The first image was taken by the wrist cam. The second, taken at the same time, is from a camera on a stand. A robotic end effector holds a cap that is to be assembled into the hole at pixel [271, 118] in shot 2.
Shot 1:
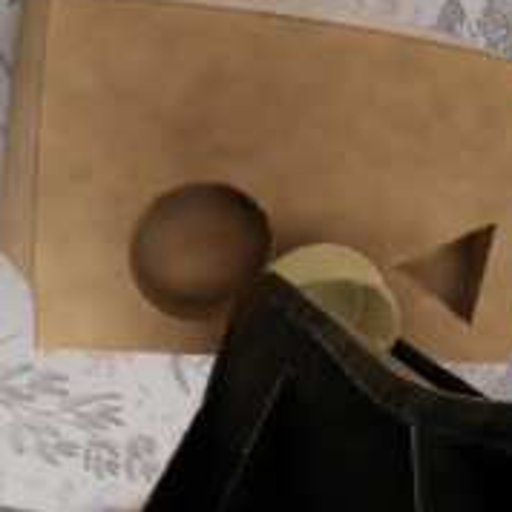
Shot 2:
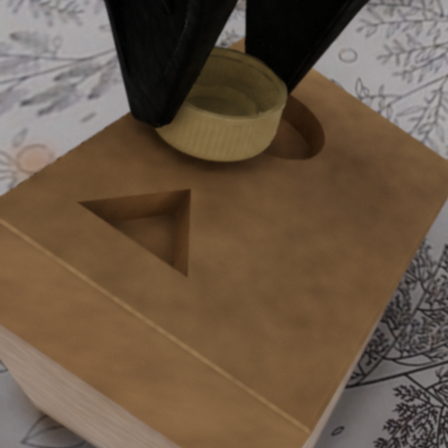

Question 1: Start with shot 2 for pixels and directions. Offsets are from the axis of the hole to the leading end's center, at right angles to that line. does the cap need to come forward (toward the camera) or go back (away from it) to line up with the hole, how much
back, 22.9 mm
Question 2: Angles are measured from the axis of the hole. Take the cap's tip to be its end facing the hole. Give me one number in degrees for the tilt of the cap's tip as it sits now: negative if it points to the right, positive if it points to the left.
-12°
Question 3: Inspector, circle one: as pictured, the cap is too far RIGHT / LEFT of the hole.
Left
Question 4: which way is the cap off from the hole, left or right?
left
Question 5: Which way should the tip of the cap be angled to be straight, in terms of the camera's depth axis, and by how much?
Toward the camera, 3°
